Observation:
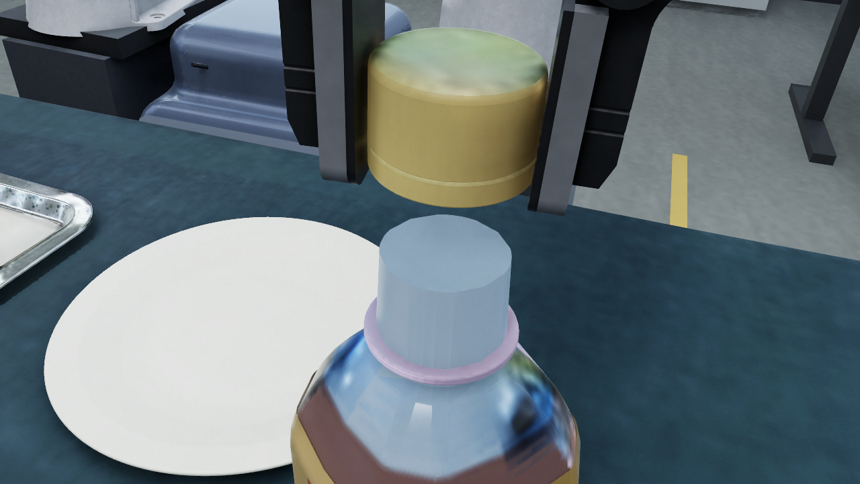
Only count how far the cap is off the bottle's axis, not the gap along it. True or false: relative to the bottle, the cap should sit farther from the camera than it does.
False

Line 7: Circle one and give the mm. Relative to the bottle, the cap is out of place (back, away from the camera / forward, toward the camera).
Back, away from the camera, 2.1 mm

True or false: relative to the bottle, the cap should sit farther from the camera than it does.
False
